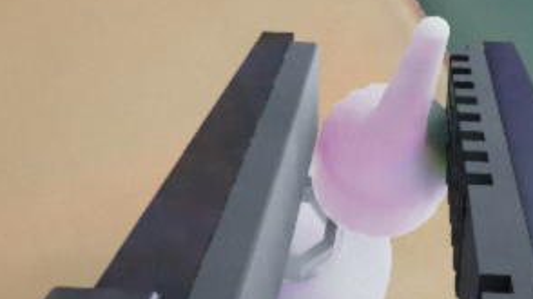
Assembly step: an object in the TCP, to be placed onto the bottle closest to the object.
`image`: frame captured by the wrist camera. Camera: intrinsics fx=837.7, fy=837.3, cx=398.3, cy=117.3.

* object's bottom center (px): (376,176)
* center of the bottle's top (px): (289,217)
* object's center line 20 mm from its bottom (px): (402,103)
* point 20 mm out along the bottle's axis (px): (295,154)
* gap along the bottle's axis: 4.1 mm
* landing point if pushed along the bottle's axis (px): (373,188)

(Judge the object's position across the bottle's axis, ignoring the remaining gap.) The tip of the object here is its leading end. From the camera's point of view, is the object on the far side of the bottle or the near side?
The far side

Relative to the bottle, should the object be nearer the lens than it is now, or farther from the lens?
Nearer

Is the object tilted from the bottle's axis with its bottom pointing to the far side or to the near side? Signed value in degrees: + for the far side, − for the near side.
-1
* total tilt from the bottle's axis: 1°
